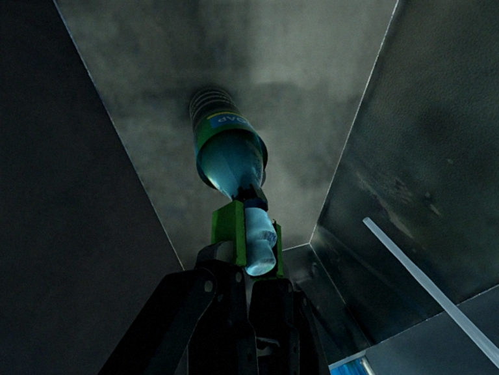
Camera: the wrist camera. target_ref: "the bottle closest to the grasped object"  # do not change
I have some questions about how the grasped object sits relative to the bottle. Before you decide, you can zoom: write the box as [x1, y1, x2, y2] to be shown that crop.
[180, 180, 310, 310]
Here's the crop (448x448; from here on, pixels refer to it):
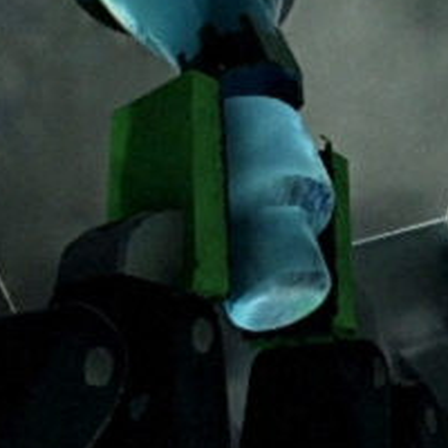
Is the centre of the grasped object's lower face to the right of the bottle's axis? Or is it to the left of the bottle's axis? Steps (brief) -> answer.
Leading end at [227, 150], bottle at [250, 104]
Gap along the axis ≈ 15.4 mm
Pushed straight on, it lands at [210, 99]
Its miss has a component of 35.6 px to the left
Scale that way ≈ 4.22 px/mm
Offset = 35.6 / 4.22 = 8.4 mm
Answer: Left
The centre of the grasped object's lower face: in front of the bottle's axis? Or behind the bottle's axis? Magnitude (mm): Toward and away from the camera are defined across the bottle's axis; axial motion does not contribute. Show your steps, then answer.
Leading end at [227, 150], bottle at [250, 104]
Gap along the axis ≈ 15.4 mm
Pushed straight on, it lands at [210, 99]
Its miss has a component of 18.9 px toward the viewer
Scale that way ≈ 2.78 px/mm
Offset = 18.9 / 2.78 = 6.8 mm
Answer: In front, 6.8 mm
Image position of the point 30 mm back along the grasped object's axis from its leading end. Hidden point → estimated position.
[272, 275]
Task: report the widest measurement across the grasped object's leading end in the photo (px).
161 px
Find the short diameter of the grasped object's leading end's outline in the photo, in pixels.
99 px
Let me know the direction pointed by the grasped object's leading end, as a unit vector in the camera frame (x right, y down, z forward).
[-0.29, -0.62, 0.73]
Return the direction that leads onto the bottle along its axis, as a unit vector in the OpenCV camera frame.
[-0.28, -0.62, 0.73]
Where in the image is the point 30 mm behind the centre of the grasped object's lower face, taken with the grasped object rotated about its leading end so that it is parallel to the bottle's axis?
[270, 275]
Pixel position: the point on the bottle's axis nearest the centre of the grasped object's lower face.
[270, 153]
